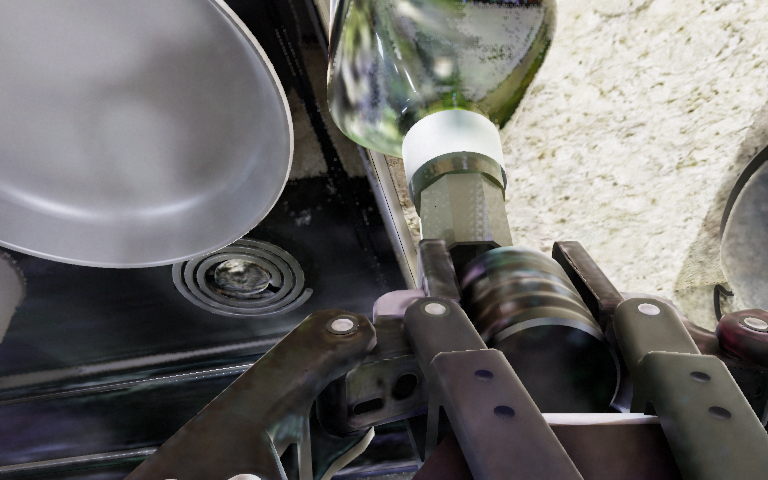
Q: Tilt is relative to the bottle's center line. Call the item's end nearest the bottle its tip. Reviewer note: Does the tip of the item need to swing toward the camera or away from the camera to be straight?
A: The tip needs to swing 26.1° toward the camera.
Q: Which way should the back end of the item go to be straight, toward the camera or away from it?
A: Away from the camera, by 26.1°.
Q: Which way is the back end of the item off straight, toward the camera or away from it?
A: Toward the camera, by 26.1°.
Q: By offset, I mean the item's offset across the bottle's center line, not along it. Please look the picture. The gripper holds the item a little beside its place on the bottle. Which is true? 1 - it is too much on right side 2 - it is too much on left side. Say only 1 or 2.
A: 1
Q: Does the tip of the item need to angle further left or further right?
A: Further right
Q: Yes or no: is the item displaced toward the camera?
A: Yes
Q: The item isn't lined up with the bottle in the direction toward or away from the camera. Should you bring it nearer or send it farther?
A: Farther
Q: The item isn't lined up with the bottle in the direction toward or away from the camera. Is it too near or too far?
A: Too near
